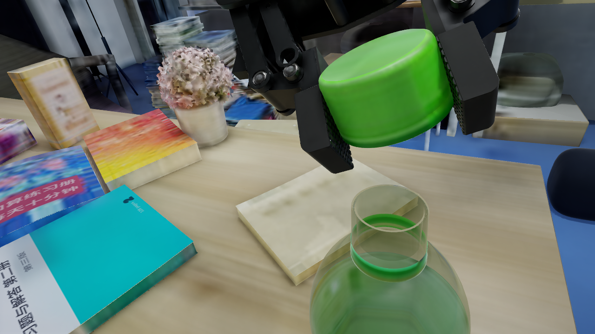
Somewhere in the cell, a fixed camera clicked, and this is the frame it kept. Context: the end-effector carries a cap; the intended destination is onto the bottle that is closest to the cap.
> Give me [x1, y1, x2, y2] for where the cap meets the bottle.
[290, 10, 580, 300]
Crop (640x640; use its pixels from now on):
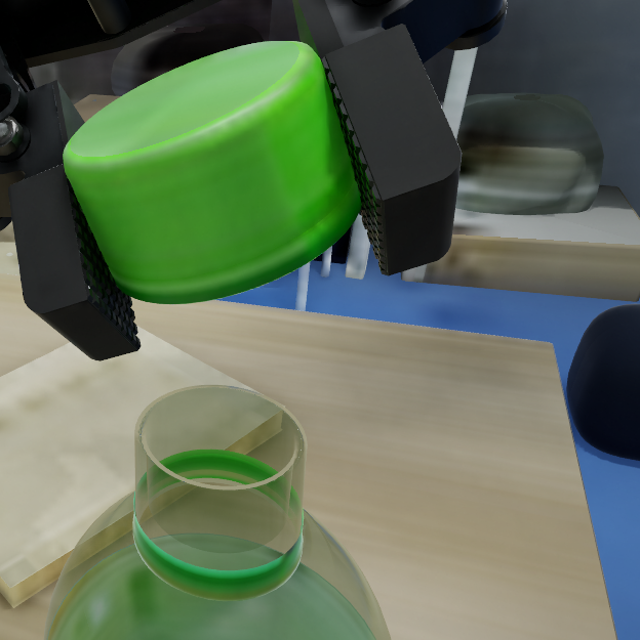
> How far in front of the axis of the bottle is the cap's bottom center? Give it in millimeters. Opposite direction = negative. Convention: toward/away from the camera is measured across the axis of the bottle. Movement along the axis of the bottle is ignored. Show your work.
Bottom at (229, 232), bottle at (218, 434)
Gap along the axis ≈ 33.8 mm
Pushed straight on, it lands at (216, 441)
Its miss has a component of 7.4 px toward the viewer
Scale that way ≈ 4.42 px/mm
Offset = 7.4 / 4.42 = 1.7 mm
=> 1.7
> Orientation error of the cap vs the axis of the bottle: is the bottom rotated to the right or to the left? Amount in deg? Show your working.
Bottom at (229, 232)
10 mm back along its center line: (203, 159)
If it were straight, that would be at (234, 153)
The difference has a component of 30.7 px to the left
At about 8.98 px/mm, that's 30.7 / 8.98 = 3.4 mm
Its tail end leans asin(3.4 / 10) = 20° that way, so its bottom points to the right
=> right, 20°
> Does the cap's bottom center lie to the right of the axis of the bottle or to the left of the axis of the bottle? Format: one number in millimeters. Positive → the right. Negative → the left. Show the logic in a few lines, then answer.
Bottom at (229, 232), bottle at (218, 434)
Gap along the axis ≈ 33.8 mm
Pushed straight on, it lands at (216, 441)
Its miss has a component of 2.1 px to the left
Scale that way ≈ 7.0 px/mm
Offset = 2.1 / 7.0 = 0.3 mm
=> -0.3
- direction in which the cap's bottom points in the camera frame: [0.43, 0.78, 0.45]
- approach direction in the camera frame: [0.10, 0.83, 0.55]
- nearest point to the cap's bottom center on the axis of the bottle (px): (232, 227)
